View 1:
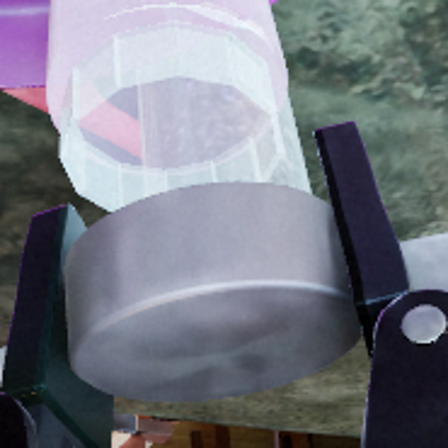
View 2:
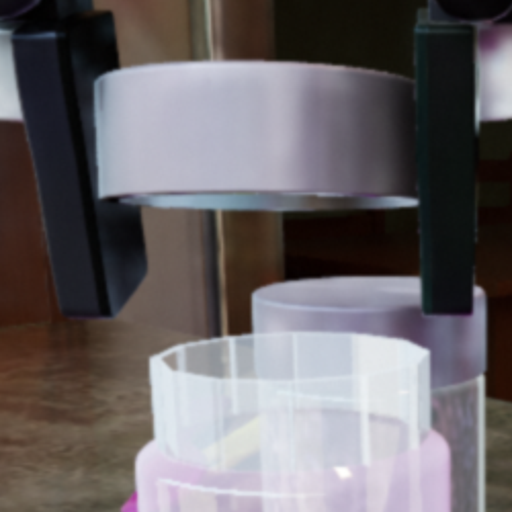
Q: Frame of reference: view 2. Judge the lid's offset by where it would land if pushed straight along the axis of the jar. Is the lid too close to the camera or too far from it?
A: Too far

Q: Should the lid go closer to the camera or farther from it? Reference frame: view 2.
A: Closer

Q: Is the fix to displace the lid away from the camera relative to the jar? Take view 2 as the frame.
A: No

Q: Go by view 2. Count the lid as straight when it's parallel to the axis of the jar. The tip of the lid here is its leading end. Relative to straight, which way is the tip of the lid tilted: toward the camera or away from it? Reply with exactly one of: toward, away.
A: toward

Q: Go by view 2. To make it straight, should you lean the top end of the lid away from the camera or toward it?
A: toward

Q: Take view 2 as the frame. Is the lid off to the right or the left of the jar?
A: It's off to the left.
